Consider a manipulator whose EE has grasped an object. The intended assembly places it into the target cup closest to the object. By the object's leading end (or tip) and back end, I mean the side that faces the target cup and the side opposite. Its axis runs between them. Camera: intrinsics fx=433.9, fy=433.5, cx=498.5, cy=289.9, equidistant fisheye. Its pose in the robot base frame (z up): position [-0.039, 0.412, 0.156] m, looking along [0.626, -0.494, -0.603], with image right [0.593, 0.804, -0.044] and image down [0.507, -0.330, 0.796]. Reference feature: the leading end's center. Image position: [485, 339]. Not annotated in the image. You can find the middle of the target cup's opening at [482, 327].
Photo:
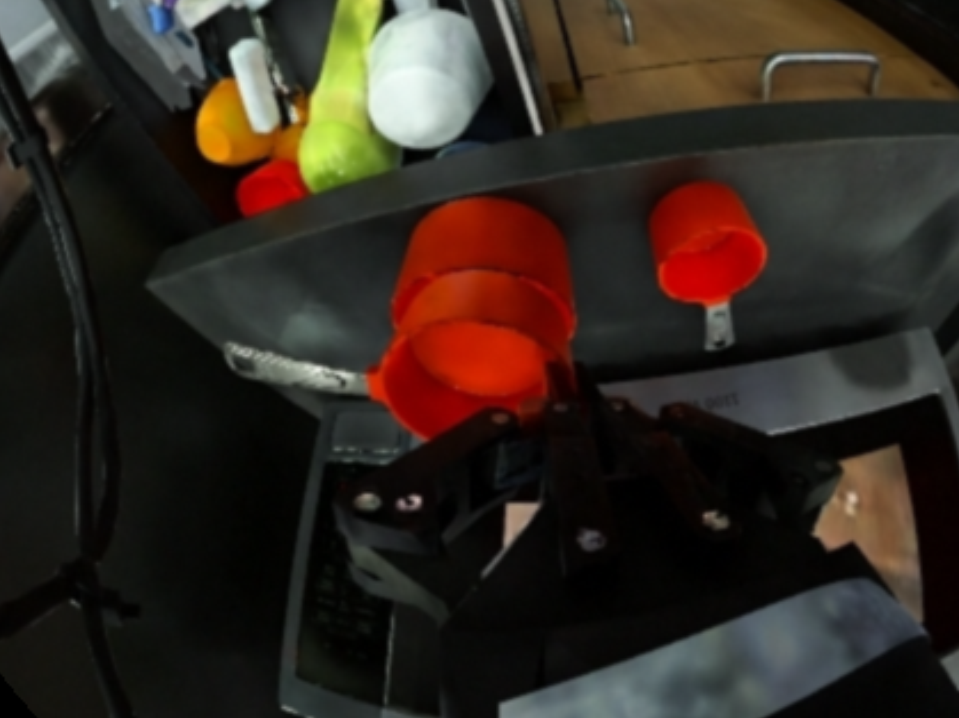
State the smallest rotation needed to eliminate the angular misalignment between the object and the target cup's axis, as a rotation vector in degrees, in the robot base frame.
[10, 17, 0]
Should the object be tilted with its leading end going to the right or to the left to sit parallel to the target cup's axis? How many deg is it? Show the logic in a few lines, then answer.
Leading end at [485, 339]
30 mm back along its center line: [477, 390]
If it were straight, that would be at [480, 404]
The difference has a component of 4.5 px to the left
At about 2.61 px/mm, that's 4.5 / 2.61 = 1.7 mm
Its back end leans asin(1.7 / 30) = 3° that way, so its leading end points to the right
=> Left, 3 degrees
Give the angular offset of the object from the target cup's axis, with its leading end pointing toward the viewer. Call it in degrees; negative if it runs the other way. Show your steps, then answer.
If it were straight, the object would be seen about 59° from end-on
It's seen about 40° from end-on
Its back end leans 59 - 40 = 19° toward the viewer, so its leading end points away from the viewer
=> -19
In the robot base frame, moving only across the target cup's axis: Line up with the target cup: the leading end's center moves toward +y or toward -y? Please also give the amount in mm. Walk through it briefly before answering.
Move to the right ≈ -1.6 mm, along [0.65, 0.76, 0.00]
Move away from the viewer ≈ 15.1 mm, along [0.76, -0.65, 0.00]
y: -1.6 × 0.76 + 15.1 × -0.65 = -11.0 mm
=> -y, 11.0 mm
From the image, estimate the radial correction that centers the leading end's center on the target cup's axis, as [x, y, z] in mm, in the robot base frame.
[10.4, -11.0, 0.0]
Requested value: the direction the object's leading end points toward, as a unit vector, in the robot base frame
[0.29, -0.17, -0.94]
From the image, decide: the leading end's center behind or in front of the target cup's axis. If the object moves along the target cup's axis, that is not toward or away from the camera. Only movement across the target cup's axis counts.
In front
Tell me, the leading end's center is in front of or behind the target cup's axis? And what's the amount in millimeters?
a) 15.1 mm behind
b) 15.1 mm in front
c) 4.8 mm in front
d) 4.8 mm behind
b
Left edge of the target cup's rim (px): [394, 319]
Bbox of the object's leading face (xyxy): [405, 268, 567, 395]
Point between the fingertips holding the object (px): [561, 382]
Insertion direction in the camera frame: [0.04, -0.80, 0.60]
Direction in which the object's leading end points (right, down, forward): [0.08, -0.55, 0.83]
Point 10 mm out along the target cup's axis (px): [480, 345]
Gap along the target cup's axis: 15.6 mm
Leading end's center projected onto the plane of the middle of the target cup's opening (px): [487, 309]
